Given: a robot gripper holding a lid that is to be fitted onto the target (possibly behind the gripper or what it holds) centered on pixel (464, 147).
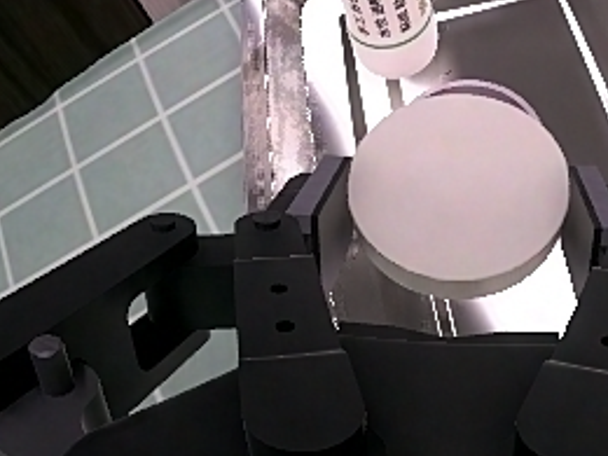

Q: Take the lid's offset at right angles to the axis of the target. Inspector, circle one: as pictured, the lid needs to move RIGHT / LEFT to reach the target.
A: Right

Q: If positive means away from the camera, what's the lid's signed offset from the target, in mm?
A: -19.9 mm

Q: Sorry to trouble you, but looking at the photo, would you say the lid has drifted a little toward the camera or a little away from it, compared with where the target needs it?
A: toward

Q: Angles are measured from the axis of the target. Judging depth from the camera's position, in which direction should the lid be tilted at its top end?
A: Toward the camera's position

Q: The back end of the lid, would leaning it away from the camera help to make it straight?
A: No

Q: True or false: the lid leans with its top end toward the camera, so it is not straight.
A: False

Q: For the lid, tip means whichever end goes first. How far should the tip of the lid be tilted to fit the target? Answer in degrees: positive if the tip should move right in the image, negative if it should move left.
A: +7°
